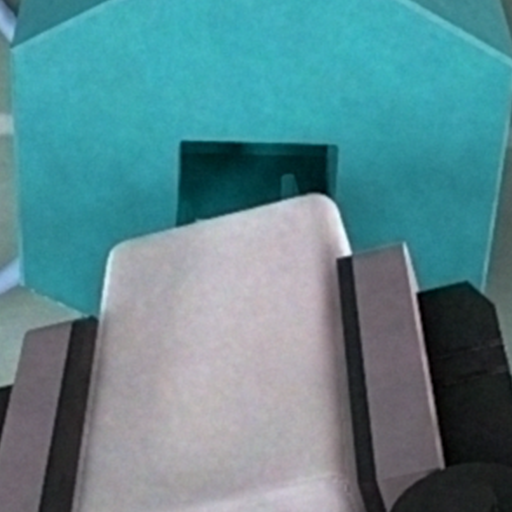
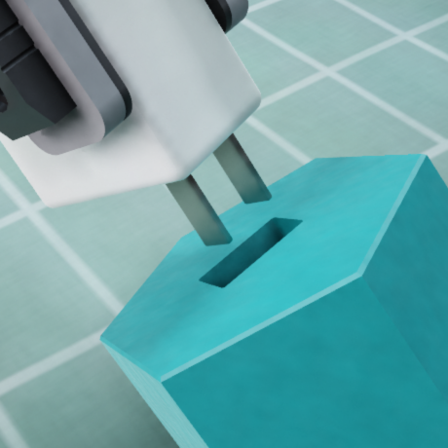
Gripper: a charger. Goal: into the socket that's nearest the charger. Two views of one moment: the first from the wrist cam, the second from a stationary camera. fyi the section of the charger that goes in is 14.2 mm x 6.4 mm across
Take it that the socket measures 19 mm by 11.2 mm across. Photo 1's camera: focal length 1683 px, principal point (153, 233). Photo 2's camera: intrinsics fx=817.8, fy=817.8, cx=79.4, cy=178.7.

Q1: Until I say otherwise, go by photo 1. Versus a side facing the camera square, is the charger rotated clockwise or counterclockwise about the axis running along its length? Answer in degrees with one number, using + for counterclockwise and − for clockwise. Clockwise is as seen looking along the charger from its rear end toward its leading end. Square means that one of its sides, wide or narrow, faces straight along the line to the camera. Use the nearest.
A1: 17
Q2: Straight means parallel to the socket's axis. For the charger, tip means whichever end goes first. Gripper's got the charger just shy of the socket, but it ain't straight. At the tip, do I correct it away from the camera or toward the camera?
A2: Toward
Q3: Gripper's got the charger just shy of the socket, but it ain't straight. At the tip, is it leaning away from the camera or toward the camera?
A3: Away
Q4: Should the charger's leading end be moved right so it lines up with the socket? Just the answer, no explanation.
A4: Yes
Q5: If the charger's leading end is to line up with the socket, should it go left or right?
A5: Right
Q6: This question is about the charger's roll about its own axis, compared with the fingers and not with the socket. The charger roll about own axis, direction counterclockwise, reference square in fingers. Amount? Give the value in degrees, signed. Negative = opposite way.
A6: 1
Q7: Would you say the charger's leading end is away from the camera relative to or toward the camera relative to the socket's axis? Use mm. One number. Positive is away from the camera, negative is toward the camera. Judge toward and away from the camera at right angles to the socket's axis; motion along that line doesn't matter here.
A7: 0.4
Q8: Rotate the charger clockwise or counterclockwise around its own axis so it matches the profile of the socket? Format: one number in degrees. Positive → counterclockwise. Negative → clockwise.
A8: -19
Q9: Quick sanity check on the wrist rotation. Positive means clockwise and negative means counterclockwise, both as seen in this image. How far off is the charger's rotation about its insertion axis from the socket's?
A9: -19°
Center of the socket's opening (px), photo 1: (256, 182)
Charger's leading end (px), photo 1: (242, 209)
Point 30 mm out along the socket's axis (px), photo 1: (260, 336)
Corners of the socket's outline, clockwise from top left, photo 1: (178, 140), (339, 144), (332, 222), (176, 218)
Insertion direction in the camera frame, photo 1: [0.04, -0.57, 0.82]
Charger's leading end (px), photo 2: (239, 221)
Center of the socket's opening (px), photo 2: (249, 251)
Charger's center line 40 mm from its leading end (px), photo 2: (118, 31)
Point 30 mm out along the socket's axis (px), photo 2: (154, 113)
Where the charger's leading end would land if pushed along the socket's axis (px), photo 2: (255, 244)
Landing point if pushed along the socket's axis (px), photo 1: (241, 185)
